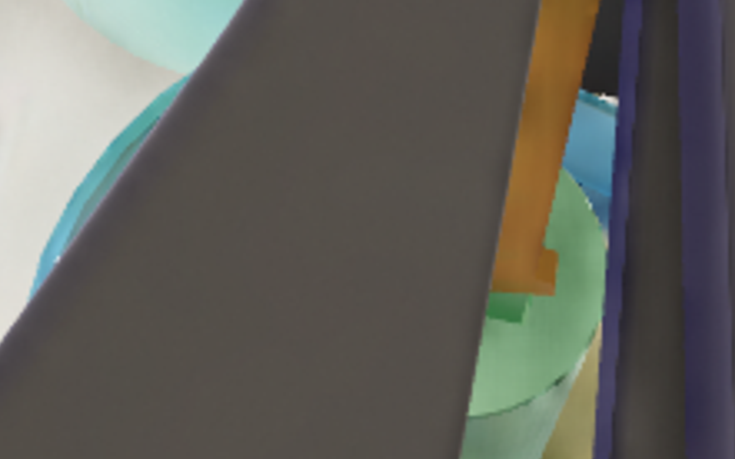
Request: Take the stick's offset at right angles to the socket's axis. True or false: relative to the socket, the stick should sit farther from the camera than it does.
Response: True

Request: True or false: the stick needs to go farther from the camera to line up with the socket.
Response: True

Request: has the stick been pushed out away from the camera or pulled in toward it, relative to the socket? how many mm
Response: pulled in toward the camera, 1.7 mm

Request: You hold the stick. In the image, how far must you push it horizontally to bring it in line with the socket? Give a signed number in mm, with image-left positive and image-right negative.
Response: +3.9 mm

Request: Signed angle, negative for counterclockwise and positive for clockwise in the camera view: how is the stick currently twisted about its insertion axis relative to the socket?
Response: -9°

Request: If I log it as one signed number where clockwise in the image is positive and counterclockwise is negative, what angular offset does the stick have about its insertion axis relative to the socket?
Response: -9°

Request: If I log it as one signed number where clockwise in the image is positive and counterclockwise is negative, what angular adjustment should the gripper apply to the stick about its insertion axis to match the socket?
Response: 9°
